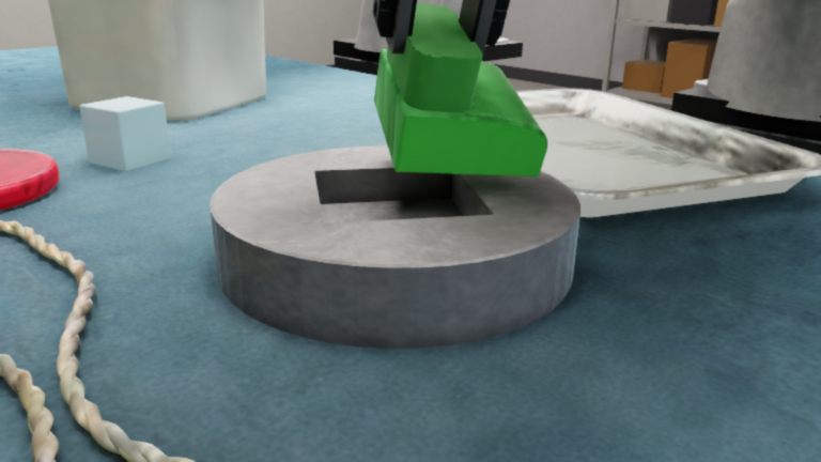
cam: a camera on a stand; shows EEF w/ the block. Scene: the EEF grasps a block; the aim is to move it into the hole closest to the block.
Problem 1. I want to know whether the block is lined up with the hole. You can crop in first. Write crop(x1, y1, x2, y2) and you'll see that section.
crop(250, 0, 710, 460)
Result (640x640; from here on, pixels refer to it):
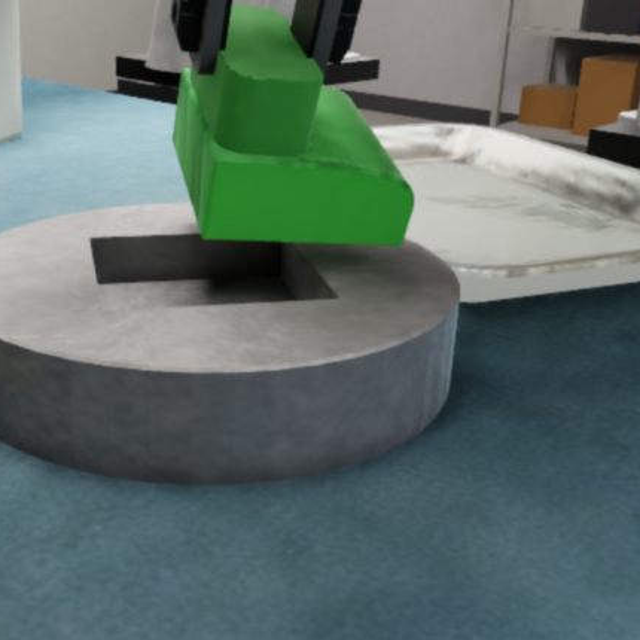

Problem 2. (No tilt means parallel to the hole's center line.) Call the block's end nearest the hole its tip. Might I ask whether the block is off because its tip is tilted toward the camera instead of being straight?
No

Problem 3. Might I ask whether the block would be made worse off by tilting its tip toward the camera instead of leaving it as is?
No

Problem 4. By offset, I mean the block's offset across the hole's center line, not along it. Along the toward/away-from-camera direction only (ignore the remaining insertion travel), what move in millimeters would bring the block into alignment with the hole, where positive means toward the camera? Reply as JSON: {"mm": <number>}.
{"mm": 24}

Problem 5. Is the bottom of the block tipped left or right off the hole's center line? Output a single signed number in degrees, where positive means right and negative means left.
-8

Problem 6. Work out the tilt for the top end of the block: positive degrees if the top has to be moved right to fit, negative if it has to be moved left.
-8°

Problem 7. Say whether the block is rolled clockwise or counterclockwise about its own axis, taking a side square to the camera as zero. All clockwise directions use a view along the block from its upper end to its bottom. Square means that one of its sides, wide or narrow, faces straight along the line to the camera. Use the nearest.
Counterclockwise
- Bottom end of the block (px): (280, 190)
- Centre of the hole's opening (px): (203, 265)
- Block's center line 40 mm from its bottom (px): (305, 74)
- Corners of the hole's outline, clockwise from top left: (89, 237), (282, 230), (340, 298), (102, 310)
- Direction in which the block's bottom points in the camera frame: [-0.15, 0.80, 0.58]
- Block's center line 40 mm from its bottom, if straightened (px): (285, 64)
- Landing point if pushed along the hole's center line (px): (278, 244)
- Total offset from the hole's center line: 34 mm
